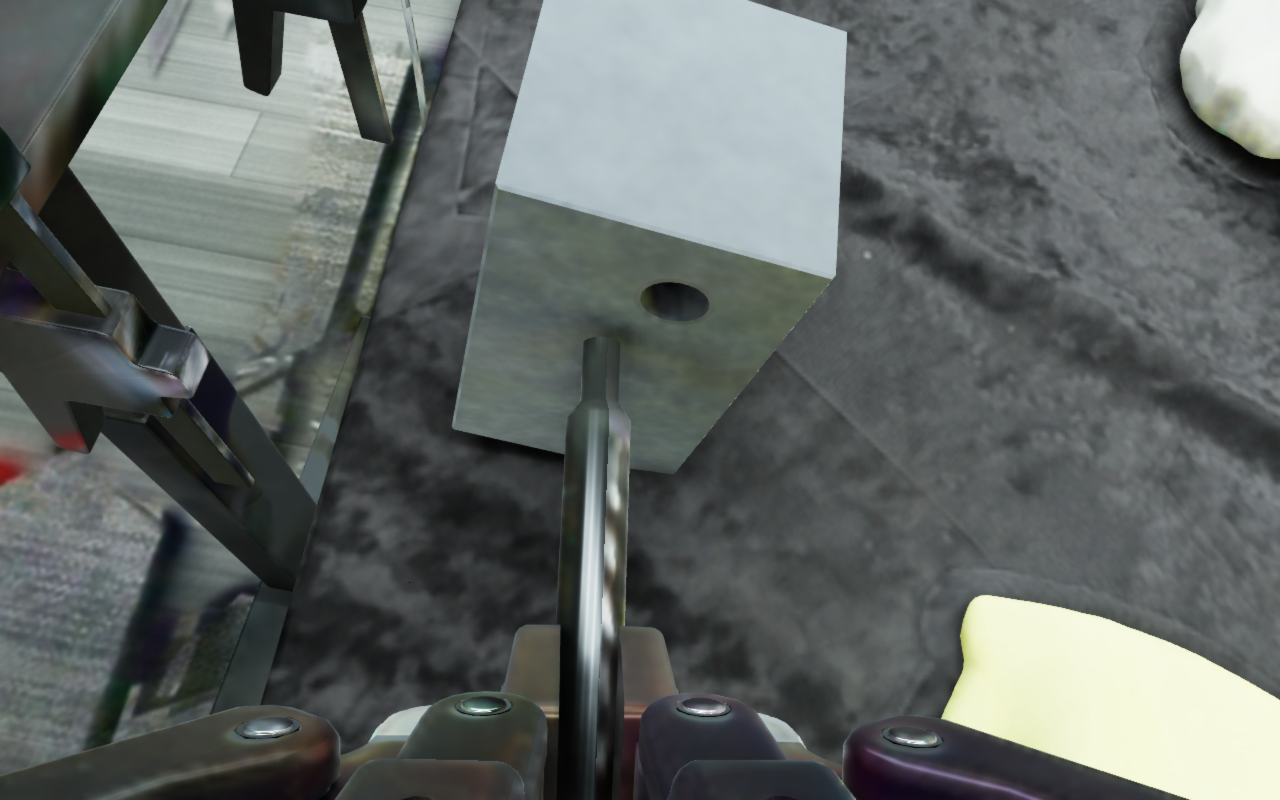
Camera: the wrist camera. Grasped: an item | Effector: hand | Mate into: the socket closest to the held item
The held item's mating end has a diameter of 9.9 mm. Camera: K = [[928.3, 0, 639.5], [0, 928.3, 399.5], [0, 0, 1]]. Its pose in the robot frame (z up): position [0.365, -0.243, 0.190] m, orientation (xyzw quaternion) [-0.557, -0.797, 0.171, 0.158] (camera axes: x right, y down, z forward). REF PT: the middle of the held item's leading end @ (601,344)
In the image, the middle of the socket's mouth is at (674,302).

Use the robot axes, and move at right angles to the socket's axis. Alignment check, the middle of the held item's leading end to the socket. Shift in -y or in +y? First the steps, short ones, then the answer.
Move right ≈ 10.2 mm, along [-0.20, 0.98, -0.02]
Move away from the camera ≈ -10.3 mm, along [0.00, -0.02, -1.00]
y: 10.2 × 0.98 + -10.3 × -0.02 = 10.2 mm
Answer: +y
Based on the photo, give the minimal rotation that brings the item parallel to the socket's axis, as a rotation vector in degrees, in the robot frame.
[1, -7, -7]
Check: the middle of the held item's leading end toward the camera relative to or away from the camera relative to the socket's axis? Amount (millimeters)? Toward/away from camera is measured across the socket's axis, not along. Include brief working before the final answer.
Leading end at (601,344), socket at (674,302)
Gap along the axis ≈ 3.3 mm
Pushed straight in, it lands at (604,326)
Its miss has a component of 35.1 px away from the camera
Scale that way ≈ 3.4 px/mm
Offset = 35.1 / 3.4 = 10.3 mm
Answer: away, 10.3 mm
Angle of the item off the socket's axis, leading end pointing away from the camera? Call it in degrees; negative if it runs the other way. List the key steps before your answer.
If it were straight, the item would be seen about 60° from end-on
It's seen about 67° from end-on
Its back end leans 67 - 60 = 7° away from the camera, so its leading end points toward the camera
Answer: -7
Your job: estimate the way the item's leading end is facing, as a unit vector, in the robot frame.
[-0.94, -0.31, 0.13]
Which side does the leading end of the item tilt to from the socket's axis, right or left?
left
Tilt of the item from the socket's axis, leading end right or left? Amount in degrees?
left, 7 degrees
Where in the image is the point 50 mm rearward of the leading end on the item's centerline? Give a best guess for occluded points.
(588,668)
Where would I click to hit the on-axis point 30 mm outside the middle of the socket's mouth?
(649,484)
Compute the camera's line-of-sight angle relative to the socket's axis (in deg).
57 degrees
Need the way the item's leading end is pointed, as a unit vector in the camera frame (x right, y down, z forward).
[0.02, -0.94, 0.33]
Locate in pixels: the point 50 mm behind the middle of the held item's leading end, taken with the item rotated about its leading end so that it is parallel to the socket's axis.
(545,658)
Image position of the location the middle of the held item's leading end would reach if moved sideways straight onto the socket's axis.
(672,320)
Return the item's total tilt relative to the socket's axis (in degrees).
10 degrees
